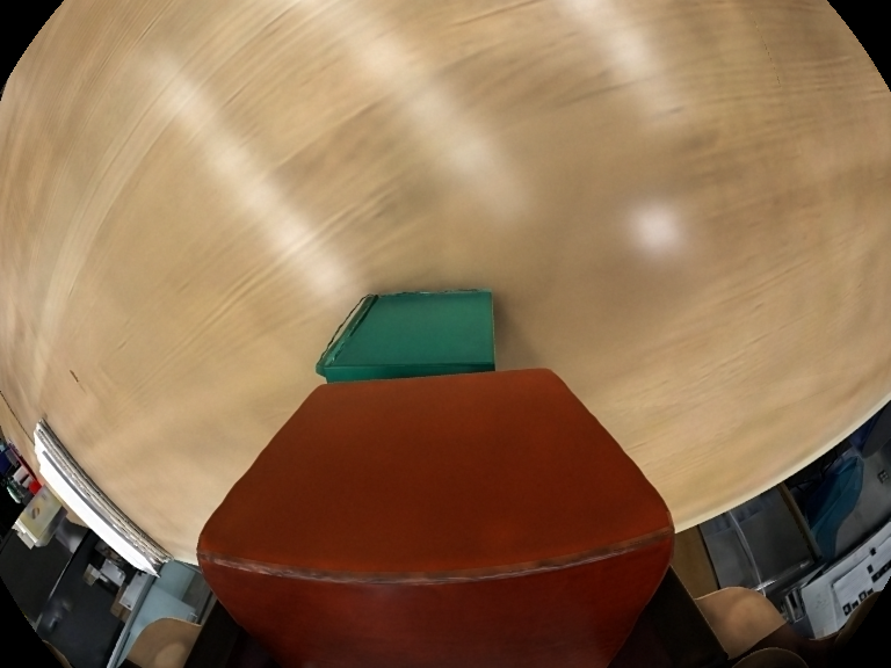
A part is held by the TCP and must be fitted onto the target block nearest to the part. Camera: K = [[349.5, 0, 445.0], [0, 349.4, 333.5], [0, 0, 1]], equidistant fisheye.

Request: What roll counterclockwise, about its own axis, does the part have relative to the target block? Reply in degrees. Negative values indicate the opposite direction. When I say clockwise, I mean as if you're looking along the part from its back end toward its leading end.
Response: -1

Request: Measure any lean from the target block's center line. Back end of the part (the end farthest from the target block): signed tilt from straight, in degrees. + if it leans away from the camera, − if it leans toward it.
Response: -16°

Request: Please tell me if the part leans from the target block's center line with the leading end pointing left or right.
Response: Left

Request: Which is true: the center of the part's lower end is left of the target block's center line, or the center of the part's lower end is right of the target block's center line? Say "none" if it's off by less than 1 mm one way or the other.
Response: Right

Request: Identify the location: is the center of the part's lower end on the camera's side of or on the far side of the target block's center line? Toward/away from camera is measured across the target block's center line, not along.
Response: Camera's side

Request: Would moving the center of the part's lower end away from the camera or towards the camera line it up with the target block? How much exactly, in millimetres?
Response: 3 mm away

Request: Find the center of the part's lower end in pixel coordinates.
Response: [441, 471]

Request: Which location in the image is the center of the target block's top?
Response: [412, 432]

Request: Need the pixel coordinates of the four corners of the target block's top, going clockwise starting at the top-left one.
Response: [315, 365], [496, 362], [496, 482], [355, 477]

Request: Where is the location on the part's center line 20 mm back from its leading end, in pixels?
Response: [443, 531]

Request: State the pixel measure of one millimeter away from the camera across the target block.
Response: 2.5

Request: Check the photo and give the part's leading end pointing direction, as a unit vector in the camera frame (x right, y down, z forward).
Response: [-0.02, -0.24, 0.97]

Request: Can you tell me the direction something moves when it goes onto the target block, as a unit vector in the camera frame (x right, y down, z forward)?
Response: [0.09, -0.47, 0.88]

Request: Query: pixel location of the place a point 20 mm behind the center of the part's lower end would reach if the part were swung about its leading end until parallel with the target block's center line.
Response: [431, 545]

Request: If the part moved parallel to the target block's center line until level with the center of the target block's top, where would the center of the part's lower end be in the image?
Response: [447, 429]
